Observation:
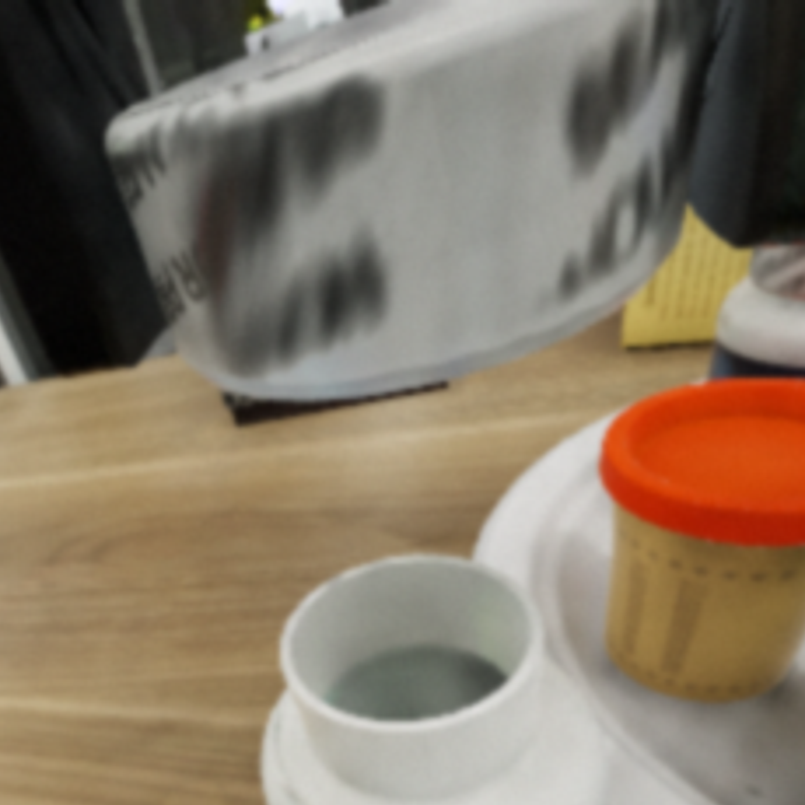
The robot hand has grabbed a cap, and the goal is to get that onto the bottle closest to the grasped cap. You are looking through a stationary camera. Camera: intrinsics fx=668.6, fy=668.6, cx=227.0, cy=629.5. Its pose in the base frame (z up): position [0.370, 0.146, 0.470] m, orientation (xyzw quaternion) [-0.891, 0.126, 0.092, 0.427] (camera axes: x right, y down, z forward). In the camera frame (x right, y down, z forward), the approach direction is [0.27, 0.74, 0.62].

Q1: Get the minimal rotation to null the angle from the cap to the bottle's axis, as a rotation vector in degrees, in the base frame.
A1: [-2, 1, 0]
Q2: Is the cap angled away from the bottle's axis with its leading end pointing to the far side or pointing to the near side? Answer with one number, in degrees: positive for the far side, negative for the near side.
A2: 2
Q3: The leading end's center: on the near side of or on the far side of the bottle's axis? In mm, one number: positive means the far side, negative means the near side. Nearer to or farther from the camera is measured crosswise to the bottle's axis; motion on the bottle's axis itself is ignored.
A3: -1
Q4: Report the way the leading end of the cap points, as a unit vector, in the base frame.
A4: [0.01, 0.03, -1.00]
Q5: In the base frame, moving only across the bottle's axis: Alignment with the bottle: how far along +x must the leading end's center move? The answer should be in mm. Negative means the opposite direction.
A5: -4
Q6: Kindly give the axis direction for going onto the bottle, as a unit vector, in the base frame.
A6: [0.00, 0.00, -1.00]
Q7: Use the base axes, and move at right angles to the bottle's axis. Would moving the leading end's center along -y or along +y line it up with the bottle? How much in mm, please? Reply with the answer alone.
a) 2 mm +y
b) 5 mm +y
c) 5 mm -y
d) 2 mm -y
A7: a
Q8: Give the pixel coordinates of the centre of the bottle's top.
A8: (403, 630)
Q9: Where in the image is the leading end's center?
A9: (403, 295)
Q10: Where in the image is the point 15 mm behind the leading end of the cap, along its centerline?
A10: (379, 68)
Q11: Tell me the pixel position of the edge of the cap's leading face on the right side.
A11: (663, 229)
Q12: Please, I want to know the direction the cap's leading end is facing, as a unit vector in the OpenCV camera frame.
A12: [0.28, 0.72, 0.64]
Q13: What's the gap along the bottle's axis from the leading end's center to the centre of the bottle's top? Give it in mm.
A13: 38 mm
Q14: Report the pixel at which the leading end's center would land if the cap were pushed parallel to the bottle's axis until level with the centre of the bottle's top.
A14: (438, 631)
